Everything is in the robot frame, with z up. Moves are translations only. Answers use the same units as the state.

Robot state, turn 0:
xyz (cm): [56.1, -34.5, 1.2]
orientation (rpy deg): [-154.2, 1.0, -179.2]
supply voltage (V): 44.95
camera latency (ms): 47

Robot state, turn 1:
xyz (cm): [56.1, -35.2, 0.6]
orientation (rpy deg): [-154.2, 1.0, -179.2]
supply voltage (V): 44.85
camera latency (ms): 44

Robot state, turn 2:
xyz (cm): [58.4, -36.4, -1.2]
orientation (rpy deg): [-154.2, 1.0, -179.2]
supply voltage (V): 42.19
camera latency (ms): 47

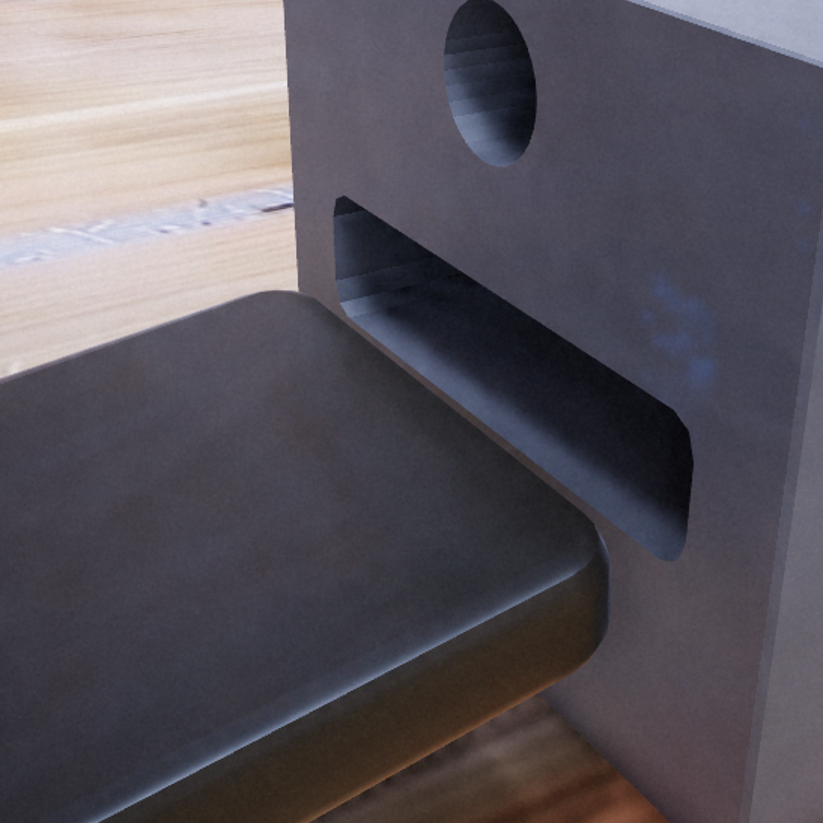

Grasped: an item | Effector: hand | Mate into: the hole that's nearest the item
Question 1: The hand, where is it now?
[58.4, -36.4, -1.2]

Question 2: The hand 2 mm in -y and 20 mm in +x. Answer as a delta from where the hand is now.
[2.0, -0.2, 0.0]
